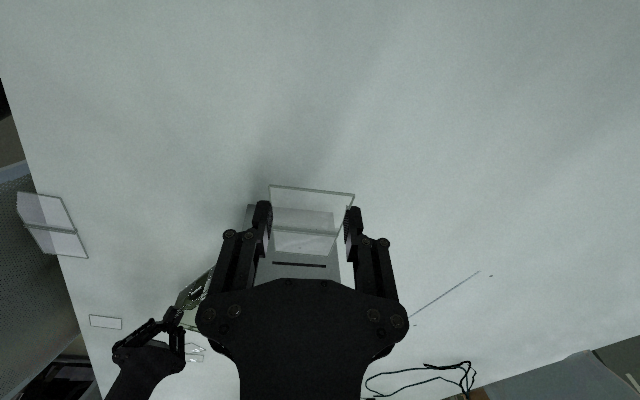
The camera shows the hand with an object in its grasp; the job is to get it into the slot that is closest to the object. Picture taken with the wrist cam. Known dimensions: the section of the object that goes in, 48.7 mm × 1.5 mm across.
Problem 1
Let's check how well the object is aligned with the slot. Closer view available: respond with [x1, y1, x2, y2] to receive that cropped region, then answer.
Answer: [180, 100, 400, 320]
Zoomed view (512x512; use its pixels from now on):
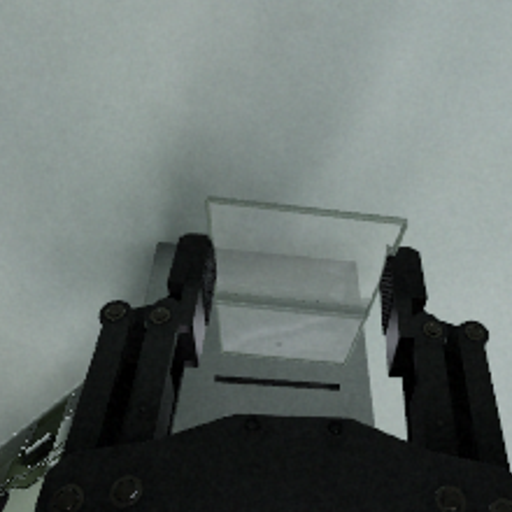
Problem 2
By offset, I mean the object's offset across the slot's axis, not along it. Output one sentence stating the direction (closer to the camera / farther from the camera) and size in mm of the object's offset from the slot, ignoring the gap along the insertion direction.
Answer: The object is 2.5 mm farther from the camera.
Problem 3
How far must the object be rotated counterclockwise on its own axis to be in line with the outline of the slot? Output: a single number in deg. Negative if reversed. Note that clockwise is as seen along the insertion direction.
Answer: +4
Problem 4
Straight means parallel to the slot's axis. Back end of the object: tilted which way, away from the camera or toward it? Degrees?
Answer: Toward the camera, 18°
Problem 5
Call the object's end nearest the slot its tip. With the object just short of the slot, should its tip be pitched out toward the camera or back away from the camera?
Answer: Out toward the camera
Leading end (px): (283, 358)
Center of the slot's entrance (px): (278, 383)
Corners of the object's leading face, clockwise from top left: (221, 350), (346, 362), (345, 365), (220, 353)
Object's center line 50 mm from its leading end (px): (292, 307)
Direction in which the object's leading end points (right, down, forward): [-0.11, 0.50, 0.86]
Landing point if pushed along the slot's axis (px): (279, 377)
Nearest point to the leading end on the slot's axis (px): (282, 363)
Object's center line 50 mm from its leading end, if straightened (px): (304, 269)
